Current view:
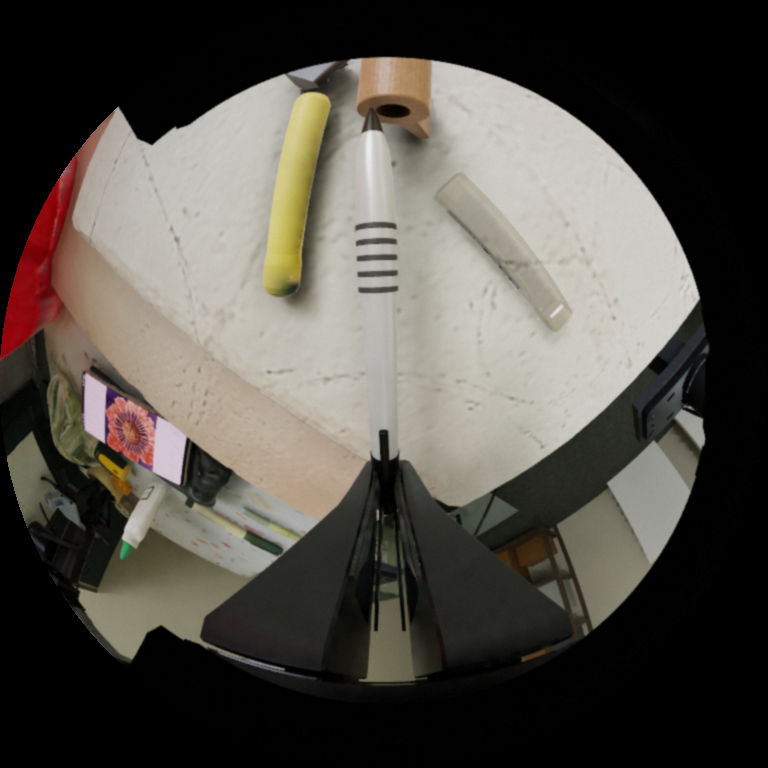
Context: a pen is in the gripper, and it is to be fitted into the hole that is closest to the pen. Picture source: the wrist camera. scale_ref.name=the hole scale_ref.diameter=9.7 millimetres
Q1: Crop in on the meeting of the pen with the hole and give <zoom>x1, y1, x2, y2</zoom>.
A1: <zoom>290, 60, 460, 230</zoom>
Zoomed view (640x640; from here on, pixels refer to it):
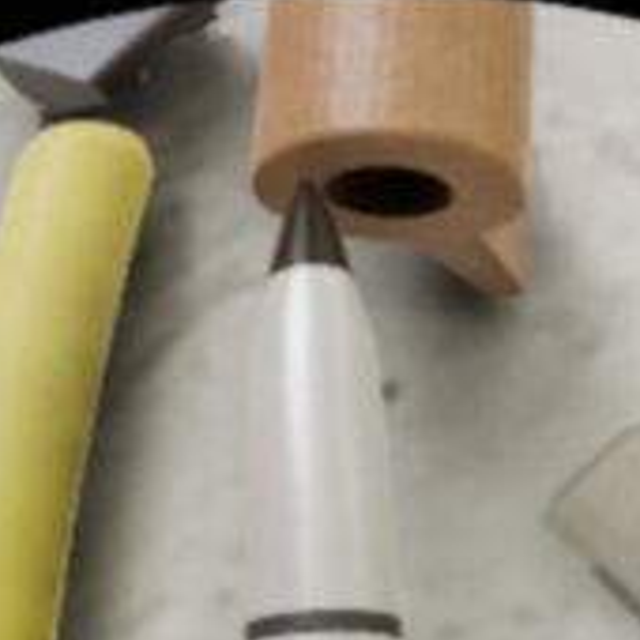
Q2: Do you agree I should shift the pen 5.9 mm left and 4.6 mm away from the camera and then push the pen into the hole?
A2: Not yet. That move goes the wrong way. Tilt the pen's tail end 5.0 degrees left and 6.0 degrees away from the camera, pivoting on its leading end. Shift the pen 5.9 mm right and 4.6 mm away from the camera. Then slide it straight in.
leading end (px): (306, 180)
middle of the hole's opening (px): (388, 193)
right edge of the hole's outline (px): (454, 199)
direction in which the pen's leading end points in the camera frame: [-0.03, -0.90, -0.43]
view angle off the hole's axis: 62.5 degrees
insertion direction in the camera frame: [0.06, -0.85, -0.52]
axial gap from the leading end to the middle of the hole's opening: 1.6 mm
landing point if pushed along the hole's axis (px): (308, 163)
